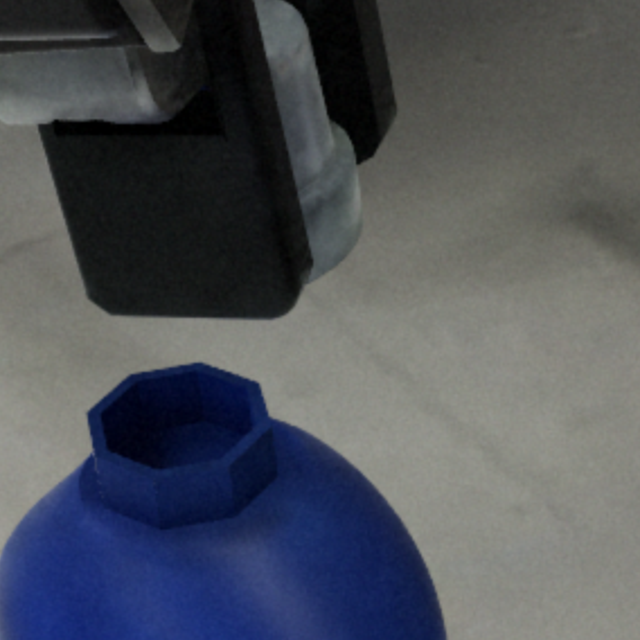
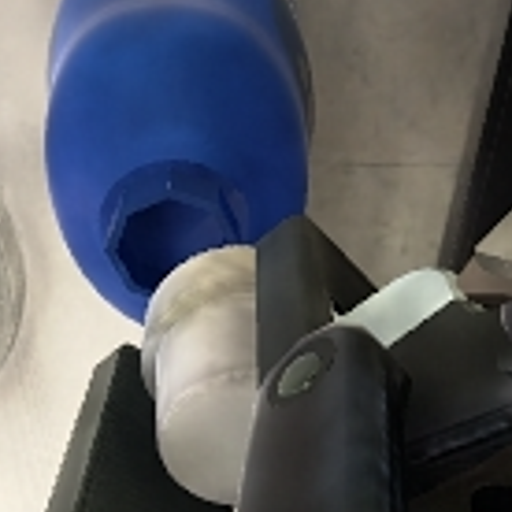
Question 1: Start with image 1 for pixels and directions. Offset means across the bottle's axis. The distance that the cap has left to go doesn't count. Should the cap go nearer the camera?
Yes
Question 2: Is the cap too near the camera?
No
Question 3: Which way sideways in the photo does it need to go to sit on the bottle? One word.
left
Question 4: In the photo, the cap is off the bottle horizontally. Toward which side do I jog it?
The left side
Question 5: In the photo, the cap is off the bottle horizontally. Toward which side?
The right side
